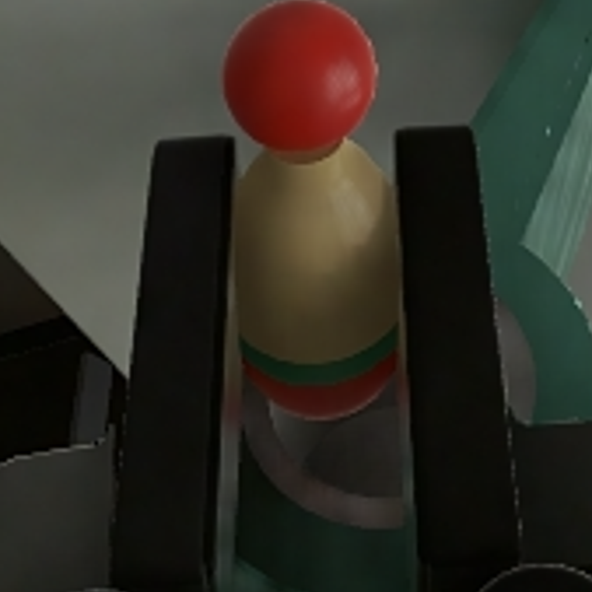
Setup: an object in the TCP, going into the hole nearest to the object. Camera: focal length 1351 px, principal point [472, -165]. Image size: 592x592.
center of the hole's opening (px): [388, 380]
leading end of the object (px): [326, 360]
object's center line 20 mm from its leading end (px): [312, 210]
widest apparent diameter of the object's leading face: 148 px
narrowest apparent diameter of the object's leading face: 126 px
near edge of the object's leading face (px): [330, 427]
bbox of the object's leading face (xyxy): [252, 299, 399, 427]
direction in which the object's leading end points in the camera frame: [0.00, 0.83, 0.56]
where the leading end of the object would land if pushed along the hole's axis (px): [329, 391]
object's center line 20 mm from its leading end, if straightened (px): [311, 218]

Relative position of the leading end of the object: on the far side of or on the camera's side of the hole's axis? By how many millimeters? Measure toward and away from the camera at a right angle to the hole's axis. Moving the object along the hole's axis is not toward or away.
0.3 mm to the camera's side

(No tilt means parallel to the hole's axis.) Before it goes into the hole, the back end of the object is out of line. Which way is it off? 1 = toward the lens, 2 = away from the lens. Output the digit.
2

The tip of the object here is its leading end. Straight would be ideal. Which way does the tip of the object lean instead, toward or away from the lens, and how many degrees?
Toward the lens, 2°

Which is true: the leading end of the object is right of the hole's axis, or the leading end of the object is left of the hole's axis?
left

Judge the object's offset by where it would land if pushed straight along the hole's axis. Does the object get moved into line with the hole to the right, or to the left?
right
